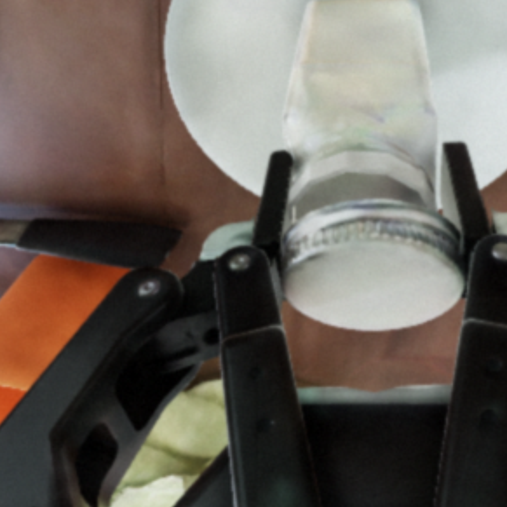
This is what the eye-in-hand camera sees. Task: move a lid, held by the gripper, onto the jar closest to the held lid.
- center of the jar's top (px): (361, 226)
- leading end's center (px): (372, 252)
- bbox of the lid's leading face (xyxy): [280, 196, 464, 298]
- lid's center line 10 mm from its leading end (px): (372, 290)
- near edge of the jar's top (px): (360, 167)
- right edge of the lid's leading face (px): (464, 253)
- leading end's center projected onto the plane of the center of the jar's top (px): (372, 230)
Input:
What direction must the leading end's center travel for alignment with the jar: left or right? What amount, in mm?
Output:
left, 2.7 mm
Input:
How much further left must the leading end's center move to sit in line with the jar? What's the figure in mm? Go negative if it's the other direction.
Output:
2.7
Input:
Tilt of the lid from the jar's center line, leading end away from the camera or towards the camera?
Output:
towards
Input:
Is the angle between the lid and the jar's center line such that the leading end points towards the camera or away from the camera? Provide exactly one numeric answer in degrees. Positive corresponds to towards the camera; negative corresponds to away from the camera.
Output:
11
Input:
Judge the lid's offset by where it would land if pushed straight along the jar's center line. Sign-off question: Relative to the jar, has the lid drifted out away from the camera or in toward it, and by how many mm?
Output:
Out away from the camera, 1.6 mm
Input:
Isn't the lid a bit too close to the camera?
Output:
No
